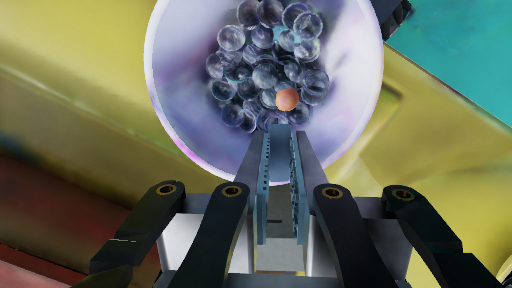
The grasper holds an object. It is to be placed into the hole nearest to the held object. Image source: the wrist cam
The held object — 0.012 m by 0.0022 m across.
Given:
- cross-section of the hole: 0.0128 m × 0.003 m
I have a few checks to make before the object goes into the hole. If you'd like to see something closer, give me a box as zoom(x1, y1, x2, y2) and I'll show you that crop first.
zoom(180, 98, 370, 288)
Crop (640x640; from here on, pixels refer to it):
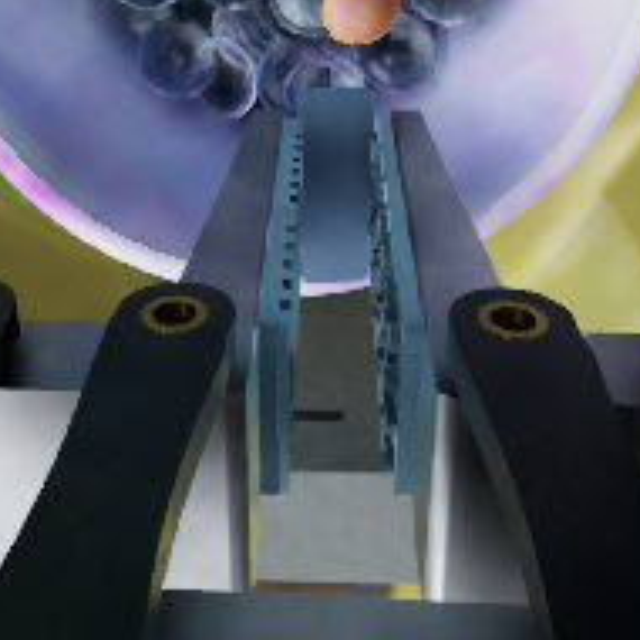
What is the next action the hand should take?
Turn the object 6.1° clockwise, as seen from its rear end. Shift the object 3.3 mm left and 7.0 mm to the far side. Then push it straight in.
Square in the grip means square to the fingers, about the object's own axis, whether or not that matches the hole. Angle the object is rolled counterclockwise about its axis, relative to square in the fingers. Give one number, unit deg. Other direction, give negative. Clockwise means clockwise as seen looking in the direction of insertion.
8.3
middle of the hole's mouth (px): (310, 415)
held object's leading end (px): (333, 281)
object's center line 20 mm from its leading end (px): (335, 174)
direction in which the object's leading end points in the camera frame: [0.02, 0.91, 0.42]
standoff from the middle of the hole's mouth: 34.5 mm
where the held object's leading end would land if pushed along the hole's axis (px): (327, 441)
